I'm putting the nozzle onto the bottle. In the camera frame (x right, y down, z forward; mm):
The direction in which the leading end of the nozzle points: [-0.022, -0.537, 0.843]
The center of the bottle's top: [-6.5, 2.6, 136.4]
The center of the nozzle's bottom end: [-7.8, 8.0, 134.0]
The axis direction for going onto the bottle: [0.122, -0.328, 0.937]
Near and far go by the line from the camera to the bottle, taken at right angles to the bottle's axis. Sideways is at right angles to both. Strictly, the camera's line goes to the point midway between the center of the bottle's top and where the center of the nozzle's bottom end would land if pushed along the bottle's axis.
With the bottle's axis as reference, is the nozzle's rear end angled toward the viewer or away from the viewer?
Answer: away

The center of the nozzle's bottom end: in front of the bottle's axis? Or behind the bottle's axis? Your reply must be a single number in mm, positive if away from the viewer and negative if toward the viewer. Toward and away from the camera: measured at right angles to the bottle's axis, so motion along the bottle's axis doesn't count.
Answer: 4.3

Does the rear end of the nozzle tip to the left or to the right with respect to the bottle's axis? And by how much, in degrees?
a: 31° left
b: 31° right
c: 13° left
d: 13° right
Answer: d
